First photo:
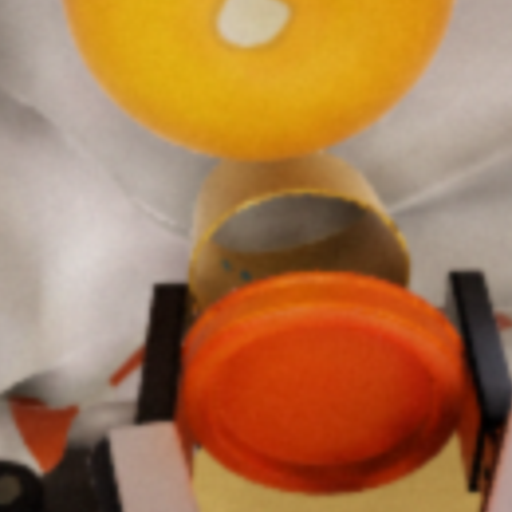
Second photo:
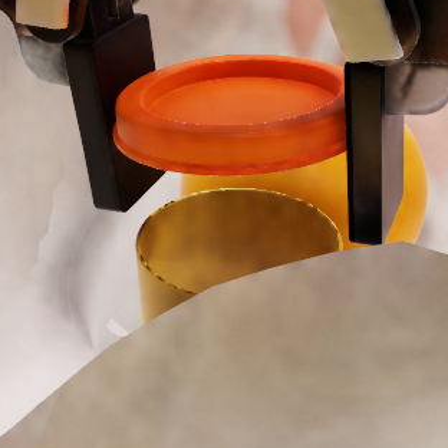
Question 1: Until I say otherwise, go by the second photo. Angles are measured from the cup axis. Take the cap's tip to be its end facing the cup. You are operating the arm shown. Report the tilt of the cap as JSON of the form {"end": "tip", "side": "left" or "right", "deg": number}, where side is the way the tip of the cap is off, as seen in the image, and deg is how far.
{"end": "tip", "side": "right", "deg": 5.9}
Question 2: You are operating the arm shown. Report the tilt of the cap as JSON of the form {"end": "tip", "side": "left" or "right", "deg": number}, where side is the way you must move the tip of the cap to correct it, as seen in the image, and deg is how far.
{"end": "tip", "side": "left", "deg": 5.9}
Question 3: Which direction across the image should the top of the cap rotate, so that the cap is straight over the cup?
Right
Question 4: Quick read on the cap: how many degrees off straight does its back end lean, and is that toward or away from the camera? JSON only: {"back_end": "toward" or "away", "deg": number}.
{"back_end": "away", "deg": 3.6}
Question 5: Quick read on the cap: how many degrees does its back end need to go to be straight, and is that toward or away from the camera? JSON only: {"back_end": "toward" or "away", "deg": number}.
{"back_end": "toward", "deg": 3.6}
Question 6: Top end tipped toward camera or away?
away
